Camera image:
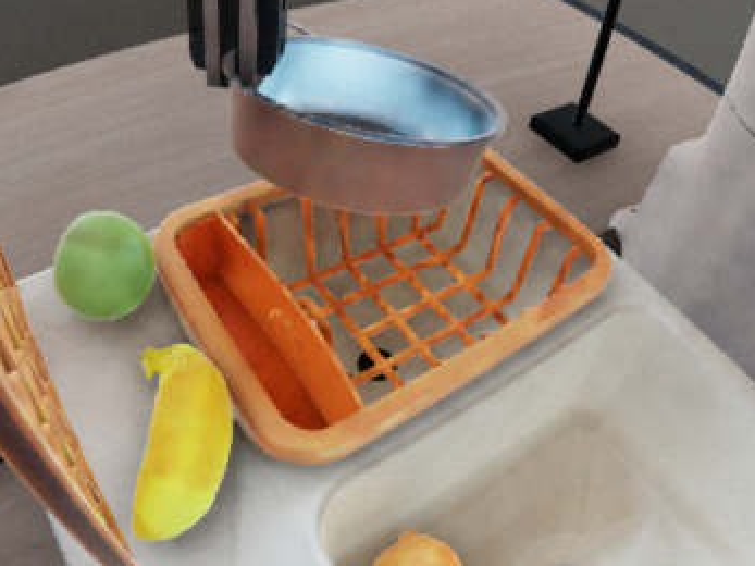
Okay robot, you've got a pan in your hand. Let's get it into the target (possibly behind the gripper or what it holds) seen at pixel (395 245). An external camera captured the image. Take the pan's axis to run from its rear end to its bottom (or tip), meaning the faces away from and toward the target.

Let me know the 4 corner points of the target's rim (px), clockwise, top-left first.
(163, 227), (450, 127), (613, 261), (298, 443)

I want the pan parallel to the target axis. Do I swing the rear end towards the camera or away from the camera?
towards

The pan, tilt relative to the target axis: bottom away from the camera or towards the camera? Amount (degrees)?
12° towards

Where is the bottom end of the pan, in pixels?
(349, 155)

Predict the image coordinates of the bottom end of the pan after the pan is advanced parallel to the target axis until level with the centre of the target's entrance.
(344, 215)

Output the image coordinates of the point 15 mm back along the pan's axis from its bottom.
(358, 117)

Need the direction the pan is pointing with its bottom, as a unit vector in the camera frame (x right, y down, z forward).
[-0.20, 0.83, 0.52]

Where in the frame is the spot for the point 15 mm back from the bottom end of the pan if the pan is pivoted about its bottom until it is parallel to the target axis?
(352, 120)

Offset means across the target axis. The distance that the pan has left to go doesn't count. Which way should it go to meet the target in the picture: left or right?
Right

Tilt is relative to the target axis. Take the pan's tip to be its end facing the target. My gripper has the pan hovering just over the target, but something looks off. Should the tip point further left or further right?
Further right.

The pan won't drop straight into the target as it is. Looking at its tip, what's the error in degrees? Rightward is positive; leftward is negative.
-7°

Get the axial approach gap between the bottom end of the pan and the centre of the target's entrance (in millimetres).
29

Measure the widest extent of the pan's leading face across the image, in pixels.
239

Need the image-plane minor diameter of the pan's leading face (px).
99

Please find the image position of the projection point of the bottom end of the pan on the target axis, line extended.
(404, 185)

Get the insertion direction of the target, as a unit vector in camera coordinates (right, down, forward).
[-0.06, 0.72, 0.69]

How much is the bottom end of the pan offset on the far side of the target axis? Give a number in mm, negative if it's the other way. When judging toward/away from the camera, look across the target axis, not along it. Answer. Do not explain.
13

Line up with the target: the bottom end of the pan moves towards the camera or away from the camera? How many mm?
13 mm towards
